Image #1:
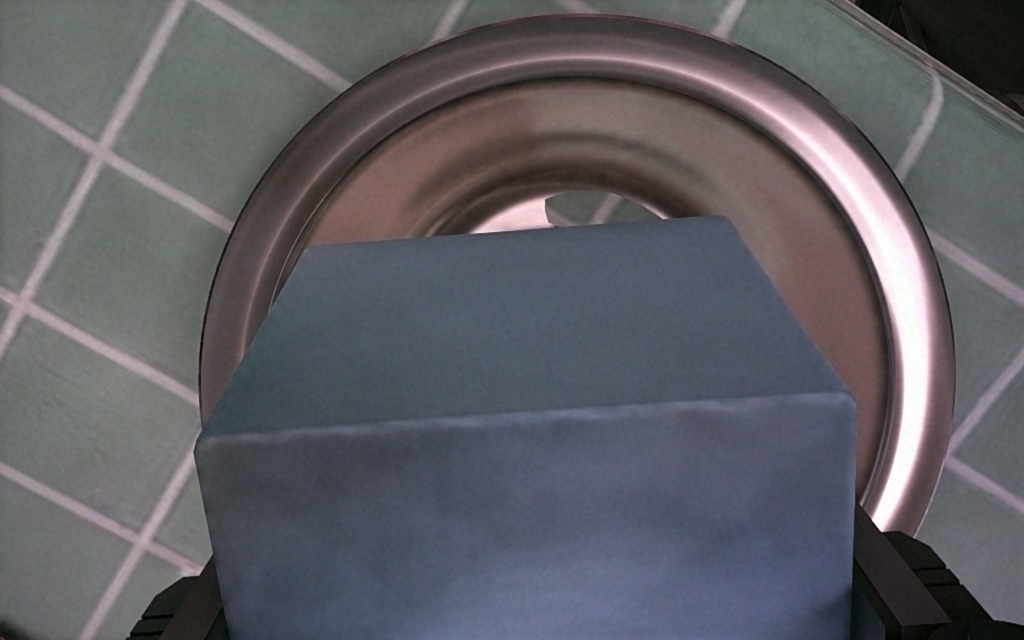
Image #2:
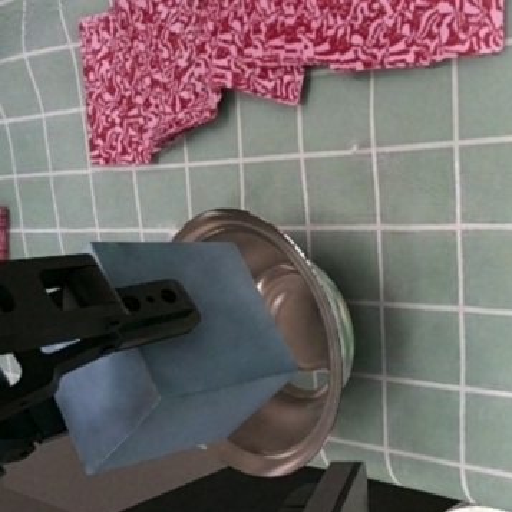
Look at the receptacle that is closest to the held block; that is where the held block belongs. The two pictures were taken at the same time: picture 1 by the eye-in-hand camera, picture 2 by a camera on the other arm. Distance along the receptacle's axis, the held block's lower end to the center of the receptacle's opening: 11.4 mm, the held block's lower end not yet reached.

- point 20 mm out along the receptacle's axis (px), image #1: (587, 450)
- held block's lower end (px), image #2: (229, 343)
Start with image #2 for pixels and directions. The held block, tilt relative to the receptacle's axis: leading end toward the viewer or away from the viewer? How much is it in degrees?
1° toward
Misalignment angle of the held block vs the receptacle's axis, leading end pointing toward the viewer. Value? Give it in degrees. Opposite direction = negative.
1
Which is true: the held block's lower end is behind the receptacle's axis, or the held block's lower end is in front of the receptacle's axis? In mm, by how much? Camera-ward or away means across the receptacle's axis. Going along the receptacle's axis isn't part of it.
8.1 mm in front
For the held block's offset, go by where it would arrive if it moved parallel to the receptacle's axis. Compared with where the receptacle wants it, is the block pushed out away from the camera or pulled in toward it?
Pulled in
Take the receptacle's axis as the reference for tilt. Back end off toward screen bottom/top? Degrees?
Toward screen top, 5°
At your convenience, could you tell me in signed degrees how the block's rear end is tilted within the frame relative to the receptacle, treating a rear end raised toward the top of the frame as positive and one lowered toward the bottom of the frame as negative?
+5°
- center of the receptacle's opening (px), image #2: (238, 347)
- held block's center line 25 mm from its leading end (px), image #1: (537, 506)
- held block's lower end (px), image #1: (532, 430)
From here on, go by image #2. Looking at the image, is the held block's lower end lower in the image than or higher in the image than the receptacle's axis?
higher
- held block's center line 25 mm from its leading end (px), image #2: (183, 349)
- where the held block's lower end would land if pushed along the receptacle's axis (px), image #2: (247, 339)
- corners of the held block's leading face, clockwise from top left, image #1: (300, 244), (735, 211), (737, 595), (355, 621)
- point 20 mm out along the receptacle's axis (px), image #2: (205, 355)
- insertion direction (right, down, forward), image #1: [-0.01, -0.27, 0.96]
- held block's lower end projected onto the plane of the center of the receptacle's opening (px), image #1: (530, 407)
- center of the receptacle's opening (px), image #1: (579, 407)
